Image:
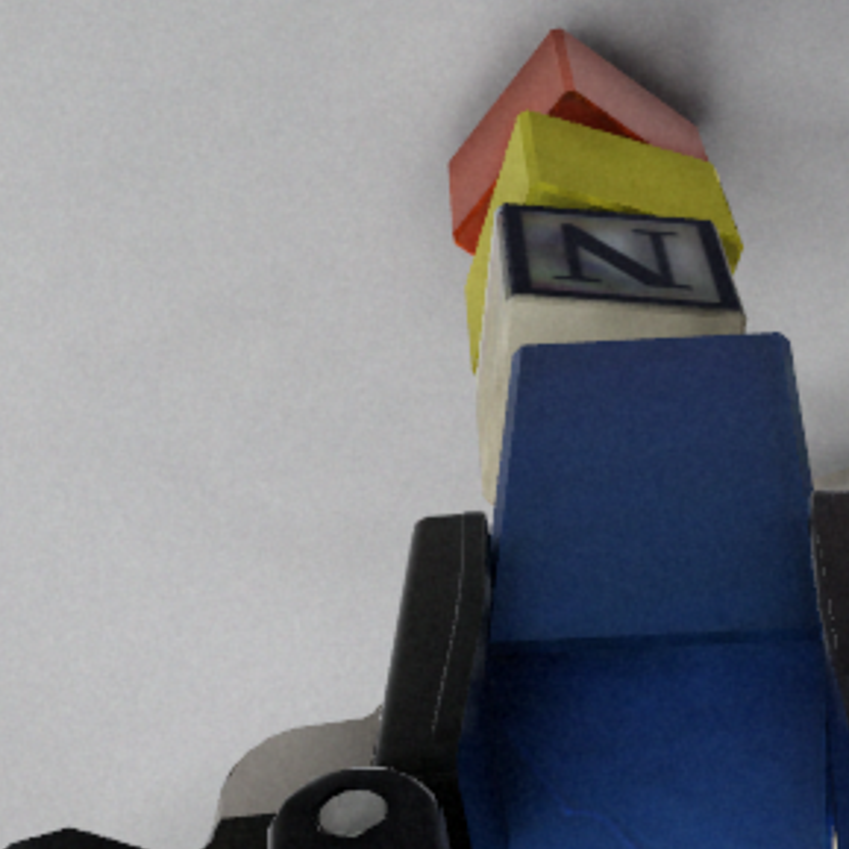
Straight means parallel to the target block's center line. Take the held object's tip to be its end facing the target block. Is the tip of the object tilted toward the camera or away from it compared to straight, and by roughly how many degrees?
Away from the camera, 3.1°
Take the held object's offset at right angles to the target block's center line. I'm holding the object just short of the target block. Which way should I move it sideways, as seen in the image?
Left.
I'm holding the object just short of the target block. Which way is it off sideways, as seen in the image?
Right.
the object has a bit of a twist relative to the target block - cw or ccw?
ccw
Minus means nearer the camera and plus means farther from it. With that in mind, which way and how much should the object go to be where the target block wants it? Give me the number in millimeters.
+10.7 mm
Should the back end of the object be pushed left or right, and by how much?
Right, 5.5°
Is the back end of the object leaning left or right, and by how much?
Left, 5.5°
